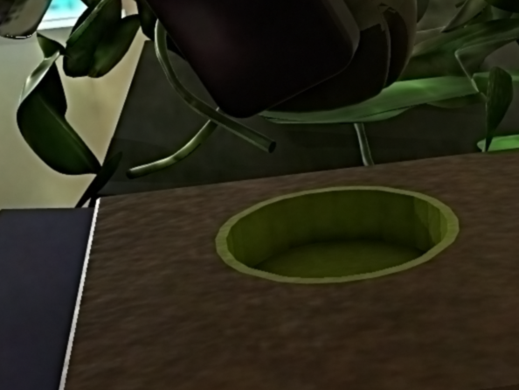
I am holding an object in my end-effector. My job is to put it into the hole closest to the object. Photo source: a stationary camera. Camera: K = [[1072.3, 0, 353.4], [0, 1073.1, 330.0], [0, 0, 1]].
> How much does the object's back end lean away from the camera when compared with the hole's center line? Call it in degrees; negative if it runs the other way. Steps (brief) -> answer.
Bottom at (300, 67)
10 mm back along its center line: (299, 7)
If it were straight, that would be at (294, 3)
The difference has a component of 2.3 px nearer to the camera
At about 0.98 px/mm, that's 2.3 / 0.98 = 2.3 mm
Its back end leans asin(2.3 / 10) = 13° that way, so its bottom points further from the camera
Answer: -13
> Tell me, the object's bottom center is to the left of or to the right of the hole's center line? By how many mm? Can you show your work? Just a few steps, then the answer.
Bottom at (300, 67), hole at (336, 229)
Gap along the axis ≈ 26.6 mm
Pushed straight in, it lands at (315, 224)
Its miss has a component of 20.4 px to the left
Scale that way ≈ 5.89 px/mm
Offset = 20.4 / 5.89 = 3.5 mm
Answer: 3.5 mm left
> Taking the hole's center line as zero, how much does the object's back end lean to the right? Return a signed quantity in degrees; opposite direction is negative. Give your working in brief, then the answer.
Bottom at (300, 67)
10 mm back along its center line: (299, 7)
If it were straight, that would be at (294, 3)
The difference has a component of 4.7 px to the right
At about 6.42 px/mm, that's 4.7 / 6.42 = 0.7 mm
Its back end leans asin(0.7 / 10) = 4° that way, so its bottom points to the left
Answer: +4
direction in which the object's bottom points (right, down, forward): [-0.01, 0.78, 0.62]
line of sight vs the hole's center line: 70 degrees
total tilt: 14 degrees
